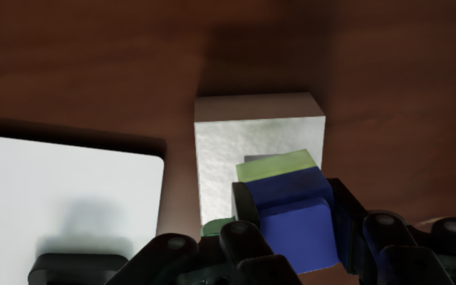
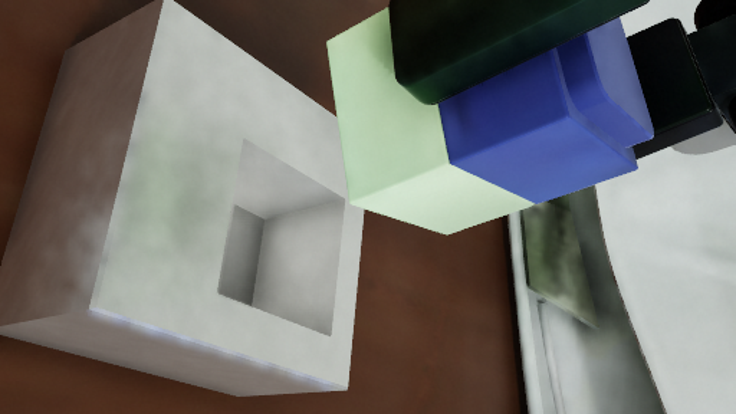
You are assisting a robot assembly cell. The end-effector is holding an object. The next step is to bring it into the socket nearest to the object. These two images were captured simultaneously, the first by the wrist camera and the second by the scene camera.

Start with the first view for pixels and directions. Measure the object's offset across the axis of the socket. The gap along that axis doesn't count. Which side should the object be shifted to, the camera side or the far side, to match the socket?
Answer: The far side, 14.2 mm.
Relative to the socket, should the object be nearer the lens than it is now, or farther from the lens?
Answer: Farther
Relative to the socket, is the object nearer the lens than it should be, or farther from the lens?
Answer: Nearer
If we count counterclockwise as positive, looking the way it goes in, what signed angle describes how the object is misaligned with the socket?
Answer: 11°
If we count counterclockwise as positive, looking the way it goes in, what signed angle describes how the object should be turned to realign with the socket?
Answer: -11°
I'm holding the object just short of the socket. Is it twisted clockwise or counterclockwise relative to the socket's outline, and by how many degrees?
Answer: Counterclockwise, 11 degrees.
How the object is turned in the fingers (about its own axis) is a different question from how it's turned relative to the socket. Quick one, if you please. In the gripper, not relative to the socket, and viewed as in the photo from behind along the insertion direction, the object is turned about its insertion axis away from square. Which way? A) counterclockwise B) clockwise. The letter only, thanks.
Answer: A
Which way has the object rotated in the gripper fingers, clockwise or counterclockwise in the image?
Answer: Counterclockwise
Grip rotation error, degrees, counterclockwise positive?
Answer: +12°
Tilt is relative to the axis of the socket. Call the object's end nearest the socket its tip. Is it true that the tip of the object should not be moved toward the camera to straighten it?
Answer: No
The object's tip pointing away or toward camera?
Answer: away
